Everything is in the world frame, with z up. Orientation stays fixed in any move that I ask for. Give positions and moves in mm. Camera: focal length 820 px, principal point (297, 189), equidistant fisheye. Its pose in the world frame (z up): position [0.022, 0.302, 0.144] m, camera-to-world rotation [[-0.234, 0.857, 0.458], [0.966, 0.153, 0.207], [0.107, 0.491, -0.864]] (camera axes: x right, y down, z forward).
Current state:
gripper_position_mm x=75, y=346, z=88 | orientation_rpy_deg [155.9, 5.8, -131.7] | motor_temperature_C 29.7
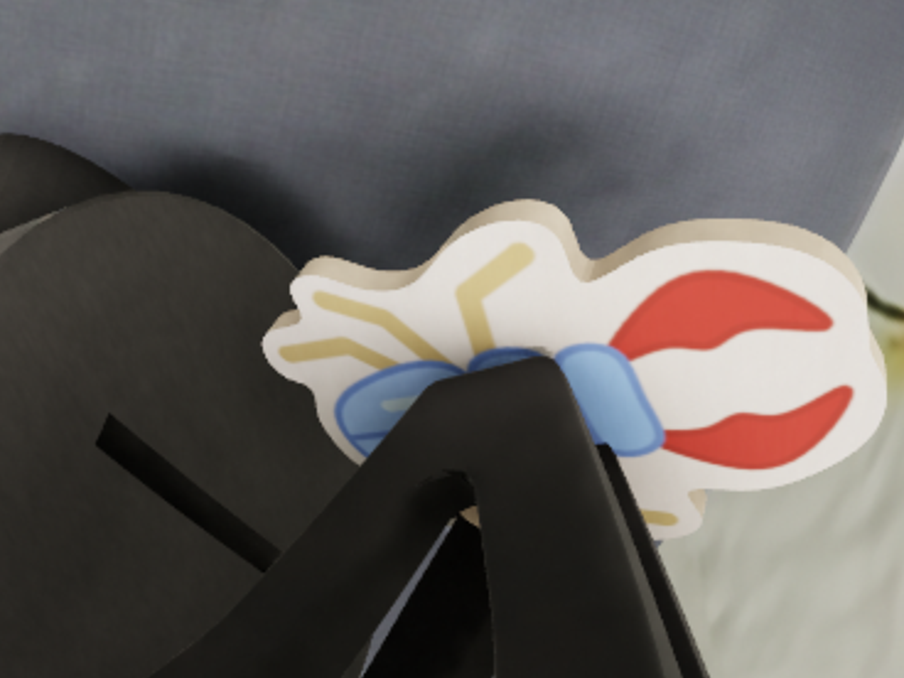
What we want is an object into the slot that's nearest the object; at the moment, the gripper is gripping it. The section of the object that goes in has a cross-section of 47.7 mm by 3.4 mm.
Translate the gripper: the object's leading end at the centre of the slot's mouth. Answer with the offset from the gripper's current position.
x=25, y=-12, z=-3
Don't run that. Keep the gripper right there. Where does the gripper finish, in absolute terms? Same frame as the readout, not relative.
x=75, y=346, z=88
